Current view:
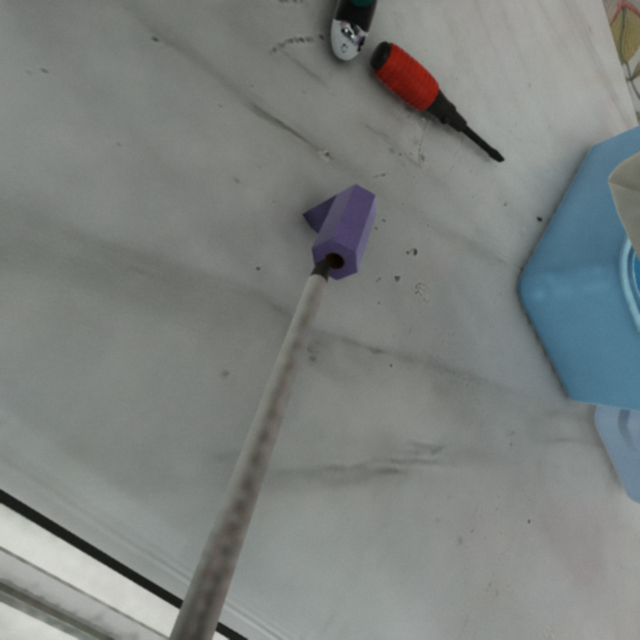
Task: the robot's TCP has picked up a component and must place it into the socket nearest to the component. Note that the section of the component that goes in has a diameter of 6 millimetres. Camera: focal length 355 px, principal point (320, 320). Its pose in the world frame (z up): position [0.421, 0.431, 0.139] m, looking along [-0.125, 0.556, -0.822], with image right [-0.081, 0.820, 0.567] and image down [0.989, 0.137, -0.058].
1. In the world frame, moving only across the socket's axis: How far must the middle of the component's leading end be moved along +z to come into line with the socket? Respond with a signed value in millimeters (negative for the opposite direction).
-0.9
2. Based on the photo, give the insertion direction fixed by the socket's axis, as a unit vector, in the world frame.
[-0.83, 0.47, -0.31]
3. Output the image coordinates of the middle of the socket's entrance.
(334, 261)
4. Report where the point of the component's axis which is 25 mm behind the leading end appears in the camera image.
(307, 310)
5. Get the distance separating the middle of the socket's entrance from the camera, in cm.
12.4 cm
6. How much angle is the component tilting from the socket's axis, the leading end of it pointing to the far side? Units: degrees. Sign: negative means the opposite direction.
+6
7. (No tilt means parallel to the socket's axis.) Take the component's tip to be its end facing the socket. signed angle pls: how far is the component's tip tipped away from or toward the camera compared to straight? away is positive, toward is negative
+6°
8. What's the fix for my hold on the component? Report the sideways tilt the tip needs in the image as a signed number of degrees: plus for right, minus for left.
2°
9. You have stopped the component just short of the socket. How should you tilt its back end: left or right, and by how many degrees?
Left, 2°
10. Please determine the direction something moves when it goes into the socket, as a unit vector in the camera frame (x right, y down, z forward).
[0.28, -0.73, 0.62]
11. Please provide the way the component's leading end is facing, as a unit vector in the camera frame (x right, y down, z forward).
[0.21, -0.68, 0.70]
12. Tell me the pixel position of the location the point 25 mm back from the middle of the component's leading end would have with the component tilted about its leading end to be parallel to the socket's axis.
(301, 314)
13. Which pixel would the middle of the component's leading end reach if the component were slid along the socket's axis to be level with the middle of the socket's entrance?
(328, 251)
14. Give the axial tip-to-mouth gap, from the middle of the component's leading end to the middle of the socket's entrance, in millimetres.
4.5
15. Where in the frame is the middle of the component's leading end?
(325, 260)
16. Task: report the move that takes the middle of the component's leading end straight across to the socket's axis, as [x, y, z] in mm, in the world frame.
[2.3, 3.4, -0.9]
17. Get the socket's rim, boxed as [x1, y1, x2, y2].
[325, 253, 343, 268]
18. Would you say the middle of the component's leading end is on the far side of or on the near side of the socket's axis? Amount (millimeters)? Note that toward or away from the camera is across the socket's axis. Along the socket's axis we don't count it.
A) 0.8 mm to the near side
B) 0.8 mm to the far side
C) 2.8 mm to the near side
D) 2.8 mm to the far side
C
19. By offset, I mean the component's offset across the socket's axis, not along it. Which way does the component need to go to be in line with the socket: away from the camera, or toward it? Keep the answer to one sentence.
It needs to go away from the camera.
